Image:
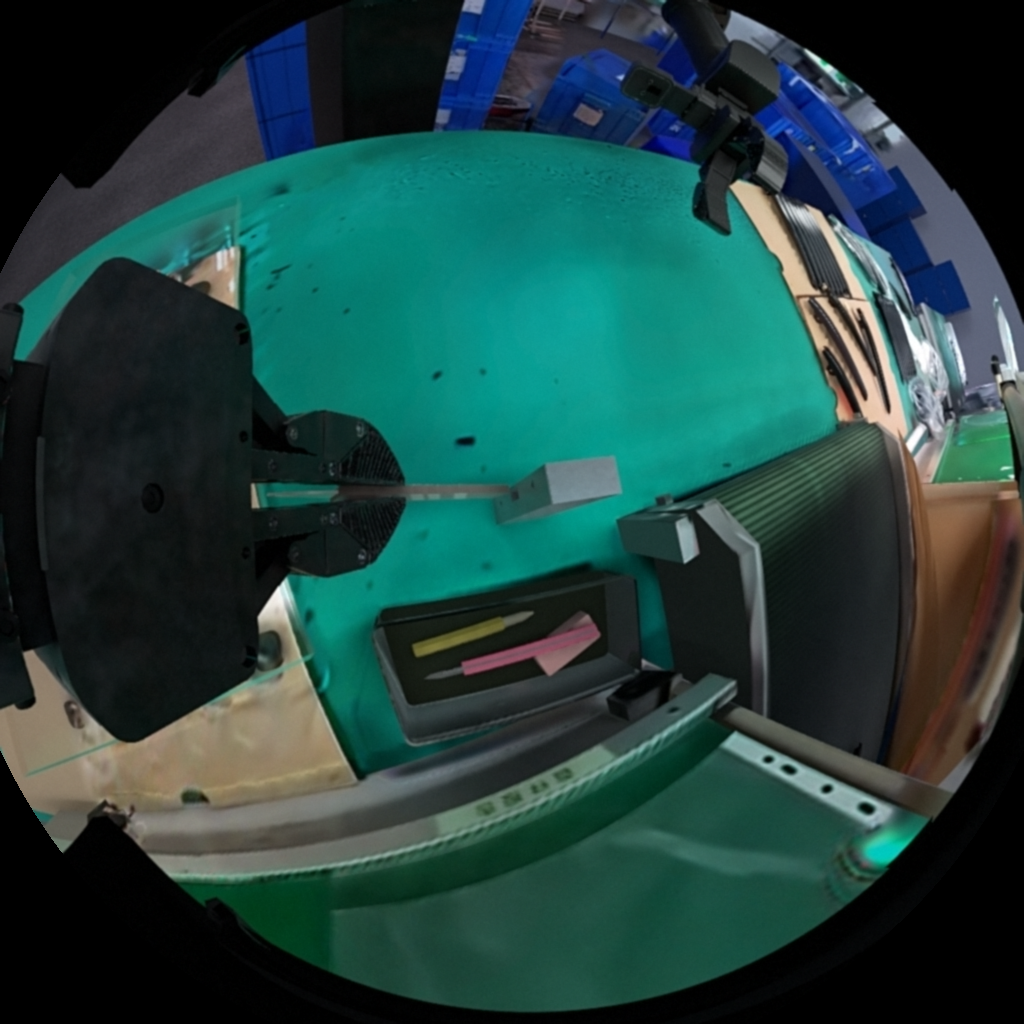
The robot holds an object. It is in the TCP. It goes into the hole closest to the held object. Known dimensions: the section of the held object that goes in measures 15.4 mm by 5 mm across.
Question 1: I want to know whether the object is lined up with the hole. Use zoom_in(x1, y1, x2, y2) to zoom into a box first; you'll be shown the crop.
zoom_in(420, 420, 530, 530)
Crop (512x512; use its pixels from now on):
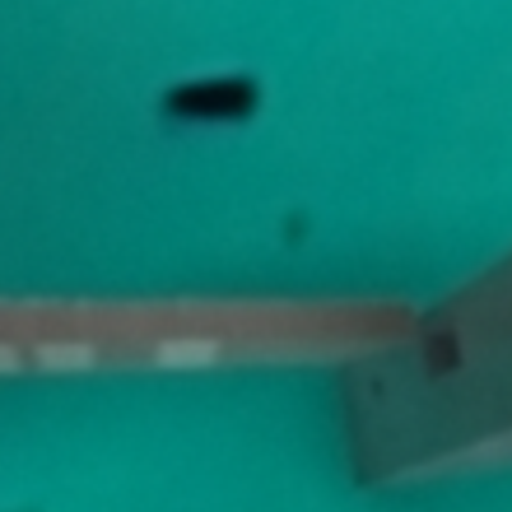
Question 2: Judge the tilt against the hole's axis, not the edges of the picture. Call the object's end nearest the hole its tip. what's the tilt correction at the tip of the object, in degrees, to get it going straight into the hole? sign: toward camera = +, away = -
+28°
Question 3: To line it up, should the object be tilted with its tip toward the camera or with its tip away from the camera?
Tilt it 28° with its tip toward the camera.
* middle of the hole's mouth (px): [440, 350]
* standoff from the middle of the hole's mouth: 5.3 mm
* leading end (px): [385, 331]
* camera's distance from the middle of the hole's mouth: 24.5 cm
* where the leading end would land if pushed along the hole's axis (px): [421, 326]
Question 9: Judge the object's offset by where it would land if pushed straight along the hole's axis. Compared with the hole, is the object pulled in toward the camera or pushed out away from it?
Pushed out
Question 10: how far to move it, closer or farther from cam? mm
closer, 7.3 mm
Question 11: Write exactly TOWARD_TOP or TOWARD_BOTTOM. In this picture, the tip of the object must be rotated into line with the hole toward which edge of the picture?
TOWARD_TOP
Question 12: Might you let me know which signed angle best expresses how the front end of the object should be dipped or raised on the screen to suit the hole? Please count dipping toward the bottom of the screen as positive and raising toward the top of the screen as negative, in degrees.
-5°
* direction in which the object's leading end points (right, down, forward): [0.72, -0.05, 0.70]
